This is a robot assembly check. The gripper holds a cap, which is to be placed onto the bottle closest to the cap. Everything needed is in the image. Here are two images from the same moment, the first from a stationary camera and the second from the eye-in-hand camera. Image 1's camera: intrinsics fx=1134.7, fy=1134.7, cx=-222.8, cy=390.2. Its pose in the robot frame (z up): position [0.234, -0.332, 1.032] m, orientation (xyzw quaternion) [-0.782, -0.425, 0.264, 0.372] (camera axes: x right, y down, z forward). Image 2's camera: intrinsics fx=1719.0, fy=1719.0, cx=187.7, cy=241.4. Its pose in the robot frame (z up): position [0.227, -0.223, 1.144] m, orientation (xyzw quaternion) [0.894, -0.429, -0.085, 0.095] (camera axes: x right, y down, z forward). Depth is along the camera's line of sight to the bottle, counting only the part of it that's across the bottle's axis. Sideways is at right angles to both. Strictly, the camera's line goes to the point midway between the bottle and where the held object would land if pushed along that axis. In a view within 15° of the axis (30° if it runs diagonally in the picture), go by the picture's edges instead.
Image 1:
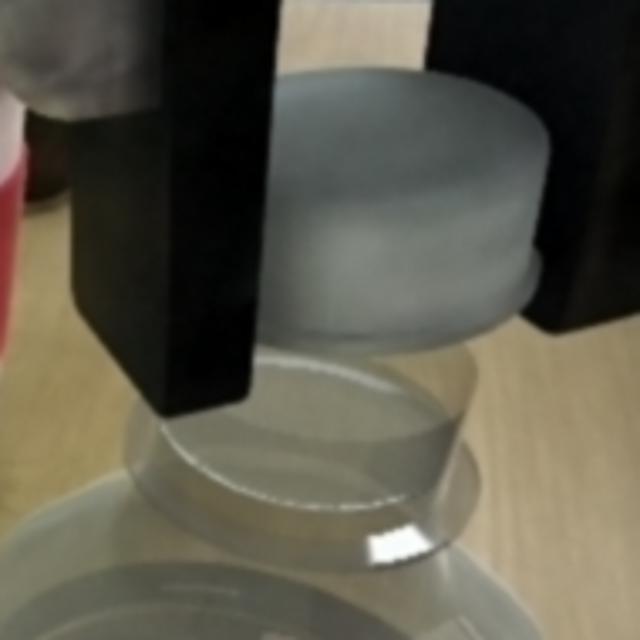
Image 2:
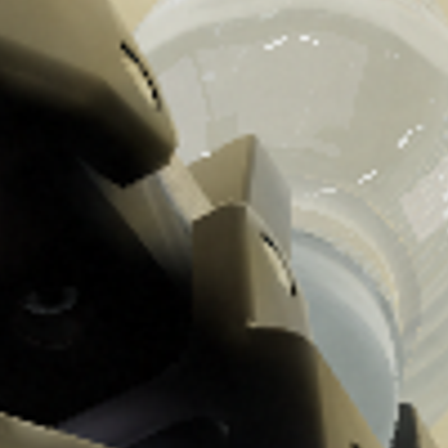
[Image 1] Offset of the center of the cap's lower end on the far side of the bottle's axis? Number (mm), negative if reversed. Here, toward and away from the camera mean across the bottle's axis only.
+2.2

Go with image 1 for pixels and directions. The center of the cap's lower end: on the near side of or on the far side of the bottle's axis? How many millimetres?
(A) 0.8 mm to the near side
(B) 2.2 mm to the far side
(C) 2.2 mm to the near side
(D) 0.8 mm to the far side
B

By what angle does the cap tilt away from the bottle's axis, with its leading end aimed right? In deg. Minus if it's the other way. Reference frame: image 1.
+4

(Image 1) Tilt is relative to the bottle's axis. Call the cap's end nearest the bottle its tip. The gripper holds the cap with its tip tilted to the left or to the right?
The tip is tilted to the right.
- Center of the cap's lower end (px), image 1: (333, 261)
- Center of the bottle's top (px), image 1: (301, 417)
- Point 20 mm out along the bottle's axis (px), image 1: (343, 222)
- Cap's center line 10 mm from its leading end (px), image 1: (346, 152)
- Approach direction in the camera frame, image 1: [0.10, 0.81, 0.58]
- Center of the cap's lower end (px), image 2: (255, 361)
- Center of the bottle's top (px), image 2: (280, 319)
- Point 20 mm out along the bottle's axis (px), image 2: (276, 378)
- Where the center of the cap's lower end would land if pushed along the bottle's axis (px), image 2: (260, 318)
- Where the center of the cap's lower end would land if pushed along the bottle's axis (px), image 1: (302, 403)

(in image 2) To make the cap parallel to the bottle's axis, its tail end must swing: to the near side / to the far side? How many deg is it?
Near side, 4°

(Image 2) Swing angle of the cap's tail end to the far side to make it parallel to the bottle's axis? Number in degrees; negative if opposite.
-4
